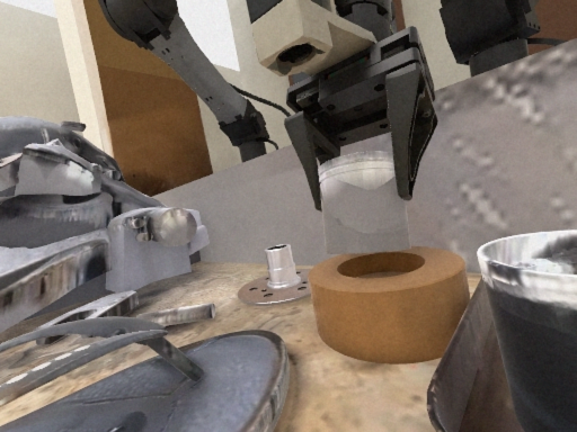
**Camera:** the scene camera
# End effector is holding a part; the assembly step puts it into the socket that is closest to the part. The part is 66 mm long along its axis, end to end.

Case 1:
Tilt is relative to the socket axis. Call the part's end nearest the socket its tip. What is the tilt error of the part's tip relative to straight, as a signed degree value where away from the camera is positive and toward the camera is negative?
-11°
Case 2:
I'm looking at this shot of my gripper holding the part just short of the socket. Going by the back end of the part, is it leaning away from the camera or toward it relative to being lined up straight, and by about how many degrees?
Away from the camera, 11°
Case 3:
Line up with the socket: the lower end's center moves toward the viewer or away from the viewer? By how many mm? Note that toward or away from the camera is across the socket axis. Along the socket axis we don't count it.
Unclear from this view: somewhere between 5.0 mm toward and 8.0 mm away. A closer look or another angle would help.
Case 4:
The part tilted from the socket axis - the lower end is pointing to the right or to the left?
Left
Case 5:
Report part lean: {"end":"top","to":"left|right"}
{"end":"top","to":"right"}
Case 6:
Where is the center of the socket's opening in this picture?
(378, 263)
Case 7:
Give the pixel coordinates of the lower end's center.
(366, 250)
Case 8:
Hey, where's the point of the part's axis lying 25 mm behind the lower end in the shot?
(363, 216)
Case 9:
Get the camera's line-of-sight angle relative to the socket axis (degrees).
74
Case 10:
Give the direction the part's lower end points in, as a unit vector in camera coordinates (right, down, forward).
[0.07, 0.99, -0.11]
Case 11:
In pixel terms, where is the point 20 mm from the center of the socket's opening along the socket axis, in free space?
(374, 235)
